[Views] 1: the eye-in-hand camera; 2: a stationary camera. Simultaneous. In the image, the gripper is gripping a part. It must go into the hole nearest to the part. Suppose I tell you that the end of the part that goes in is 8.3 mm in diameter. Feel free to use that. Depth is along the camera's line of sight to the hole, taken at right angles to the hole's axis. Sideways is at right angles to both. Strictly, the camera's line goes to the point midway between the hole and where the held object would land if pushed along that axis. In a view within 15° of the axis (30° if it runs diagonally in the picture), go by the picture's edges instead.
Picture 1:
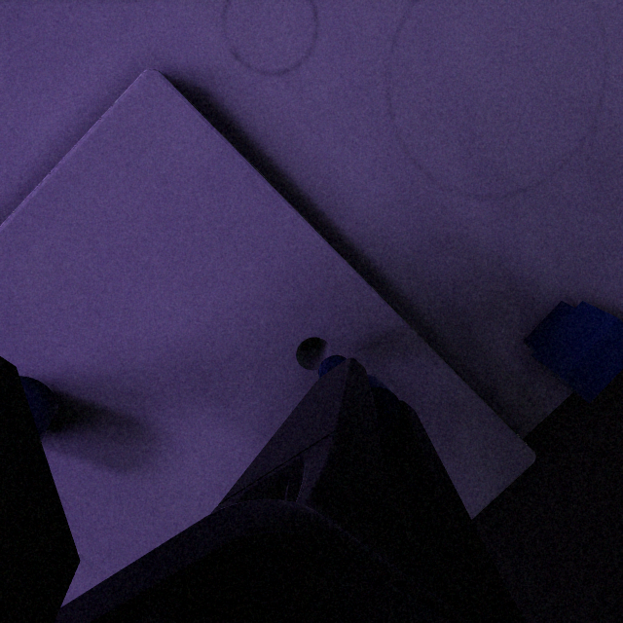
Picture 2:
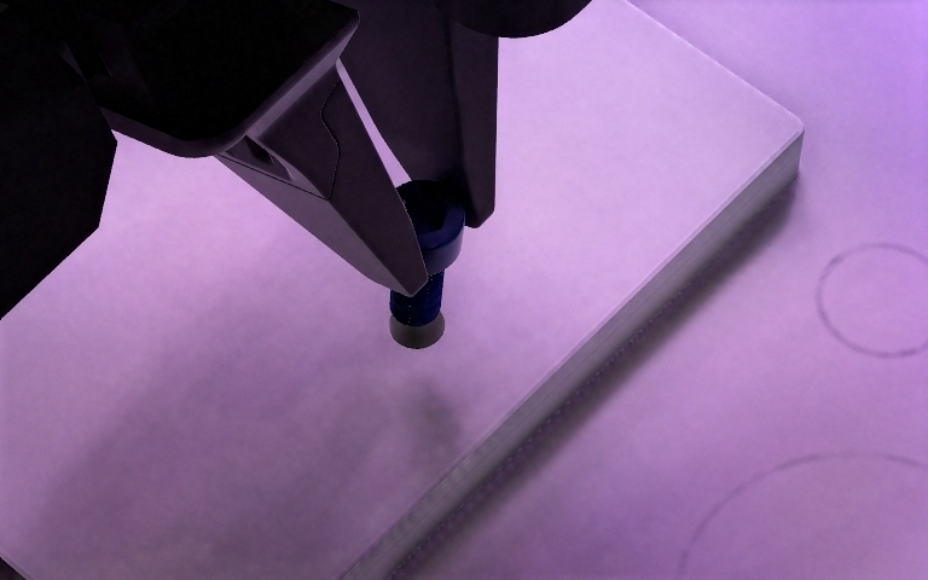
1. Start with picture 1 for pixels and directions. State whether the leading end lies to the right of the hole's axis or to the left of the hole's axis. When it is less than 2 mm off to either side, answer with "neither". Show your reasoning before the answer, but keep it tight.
Leading end at (334, 369), hole at (313, 354)
Gap along the axis ≈ 10.4 mm
Pushed straight in, it lands at (325, 354)
Its miss has a component of 10.2 px to the right
Scale that way ≈ 3.85 px/mm
Offset = 10.2 / 3.85 = 2.6 mm
So: right

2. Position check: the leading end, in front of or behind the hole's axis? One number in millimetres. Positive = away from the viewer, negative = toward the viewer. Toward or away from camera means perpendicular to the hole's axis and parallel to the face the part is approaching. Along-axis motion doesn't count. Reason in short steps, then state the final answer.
Picture 1: leading end at (334, 369), hole at (313, 354)
Picture 2: leading end at (415, 305), hole at (416, 324)
Let g be the gap along the axis, d the offset away from picture 1's camera, and s the offset to the right in picture 1
s ≈ 2.6 mm
In picture 1 it looks 5.7 mm out along the axis: 0.41 g + 0.91 d - 0.02 s = 5.7
In picture 2 it looks 3.0 mm out along the axis: 0.54 g - 0.4 d - 0.74 s = 3.0
Solving: g = 10.3 mm, d = 1.7 mm
So: 1.7
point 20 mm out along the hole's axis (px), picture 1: (329, 385)
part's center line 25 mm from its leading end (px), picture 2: (425, 225)
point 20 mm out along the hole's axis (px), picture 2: (415, 256)
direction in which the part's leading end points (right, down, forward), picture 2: [-0.08, 0.49, 0.87]
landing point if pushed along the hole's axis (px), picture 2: (416, 340)
